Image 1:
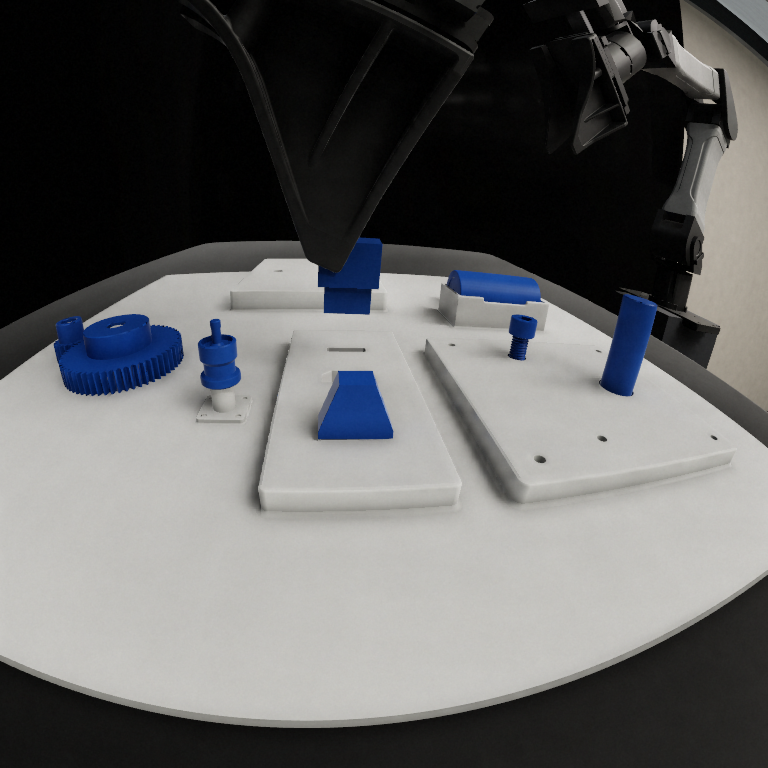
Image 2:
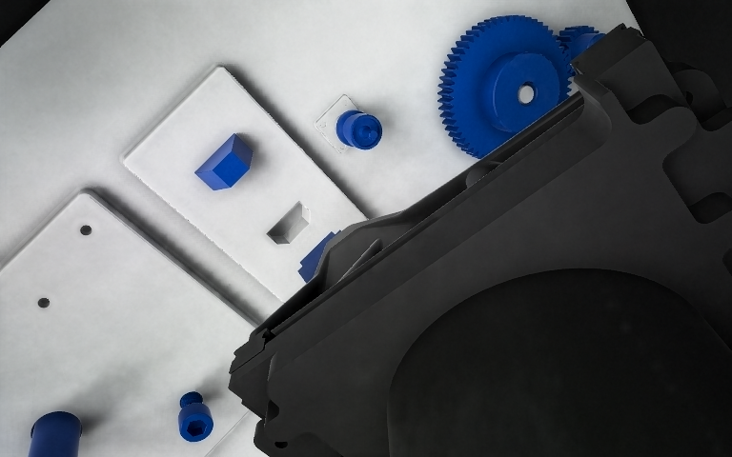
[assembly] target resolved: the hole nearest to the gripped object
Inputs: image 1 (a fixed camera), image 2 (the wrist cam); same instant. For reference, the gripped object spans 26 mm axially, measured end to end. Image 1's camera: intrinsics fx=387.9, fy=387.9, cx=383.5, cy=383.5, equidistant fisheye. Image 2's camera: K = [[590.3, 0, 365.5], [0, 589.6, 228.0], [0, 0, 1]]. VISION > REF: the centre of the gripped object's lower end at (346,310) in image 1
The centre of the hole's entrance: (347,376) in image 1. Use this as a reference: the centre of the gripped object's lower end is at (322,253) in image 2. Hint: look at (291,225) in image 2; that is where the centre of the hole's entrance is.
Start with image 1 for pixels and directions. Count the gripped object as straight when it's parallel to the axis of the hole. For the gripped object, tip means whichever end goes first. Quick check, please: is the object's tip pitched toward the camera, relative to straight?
No
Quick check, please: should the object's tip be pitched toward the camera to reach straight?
Yes
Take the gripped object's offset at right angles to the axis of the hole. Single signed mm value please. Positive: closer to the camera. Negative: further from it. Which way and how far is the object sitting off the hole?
-7.6
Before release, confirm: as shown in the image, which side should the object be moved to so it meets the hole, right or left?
Right
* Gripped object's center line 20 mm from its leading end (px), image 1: (349,256)
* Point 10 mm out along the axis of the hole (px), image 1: (348,350)
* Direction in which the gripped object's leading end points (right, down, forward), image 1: [-0.09, 0.86, 0.50]
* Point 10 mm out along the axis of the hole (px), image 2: (298,232)
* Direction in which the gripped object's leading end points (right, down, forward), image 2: [-0.32, -0.23, 0.92]
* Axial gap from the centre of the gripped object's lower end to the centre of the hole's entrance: 23.1 mm
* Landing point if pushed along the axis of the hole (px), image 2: (305,236)
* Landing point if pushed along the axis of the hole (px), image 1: (344,367)
